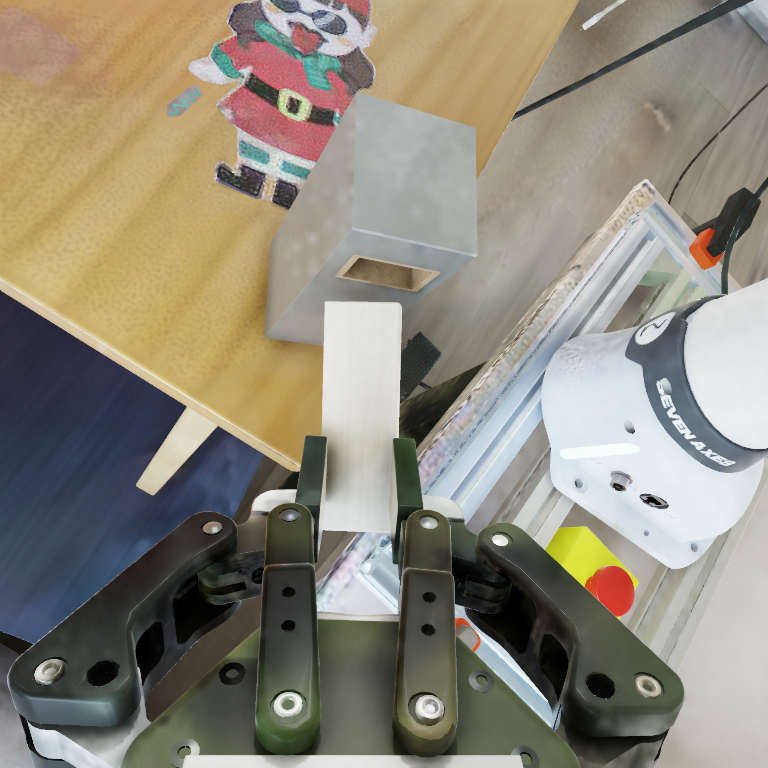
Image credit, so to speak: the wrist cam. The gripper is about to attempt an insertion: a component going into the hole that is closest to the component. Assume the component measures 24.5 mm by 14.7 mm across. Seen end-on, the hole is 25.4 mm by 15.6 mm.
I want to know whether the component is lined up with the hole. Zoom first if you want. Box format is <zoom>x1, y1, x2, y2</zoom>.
<zoom>110, 230, 500, 620</zoom>
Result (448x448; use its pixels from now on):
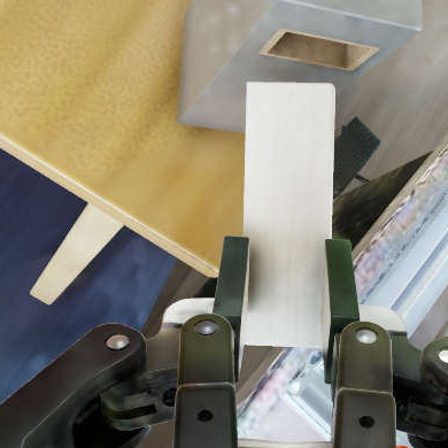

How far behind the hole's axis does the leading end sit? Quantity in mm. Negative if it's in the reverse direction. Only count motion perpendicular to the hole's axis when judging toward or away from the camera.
+7.7

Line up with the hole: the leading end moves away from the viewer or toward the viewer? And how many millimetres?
7.7 mm toward

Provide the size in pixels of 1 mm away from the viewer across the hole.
1.5

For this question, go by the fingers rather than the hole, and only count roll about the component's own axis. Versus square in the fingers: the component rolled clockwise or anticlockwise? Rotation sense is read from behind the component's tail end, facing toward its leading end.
anticlockwise

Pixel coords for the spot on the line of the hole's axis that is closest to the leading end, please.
(317, 75)

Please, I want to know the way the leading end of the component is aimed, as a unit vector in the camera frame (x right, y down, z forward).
[0.03, -1.00, -0.03]

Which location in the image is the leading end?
(292, 84)

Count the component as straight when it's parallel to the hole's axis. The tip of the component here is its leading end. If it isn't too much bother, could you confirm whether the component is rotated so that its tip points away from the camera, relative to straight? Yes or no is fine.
No

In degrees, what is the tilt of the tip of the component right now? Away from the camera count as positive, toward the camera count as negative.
-16.1°

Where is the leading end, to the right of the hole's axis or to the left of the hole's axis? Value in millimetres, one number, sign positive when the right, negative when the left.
-7.2

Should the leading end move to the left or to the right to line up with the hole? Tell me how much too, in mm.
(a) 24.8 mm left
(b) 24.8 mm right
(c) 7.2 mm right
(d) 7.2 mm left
c

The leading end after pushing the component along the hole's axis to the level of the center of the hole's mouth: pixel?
(293, 61)

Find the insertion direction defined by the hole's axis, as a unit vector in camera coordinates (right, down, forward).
[0.02, -0.97, 0.25]

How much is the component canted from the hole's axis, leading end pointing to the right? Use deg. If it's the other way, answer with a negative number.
0.0

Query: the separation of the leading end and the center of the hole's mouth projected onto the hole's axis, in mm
7.4

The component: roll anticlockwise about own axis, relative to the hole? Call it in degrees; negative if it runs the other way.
+27.0

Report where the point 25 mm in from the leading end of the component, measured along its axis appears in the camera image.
(290, 170)

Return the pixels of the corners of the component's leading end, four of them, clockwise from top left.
(246, 81), (333, 83), (335, 87), (254, 86)

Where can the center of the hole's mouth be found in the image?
(318, 50)

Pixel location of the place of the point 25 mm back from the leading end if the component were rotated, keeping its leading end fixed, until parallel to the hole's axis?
(289, 167)

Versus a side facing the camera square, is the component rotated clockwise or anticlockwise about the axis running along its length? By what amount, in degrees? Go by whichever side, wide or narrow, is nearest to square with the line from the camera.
6.1° anticlockwise

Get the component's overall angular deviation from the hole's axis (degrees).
16.1
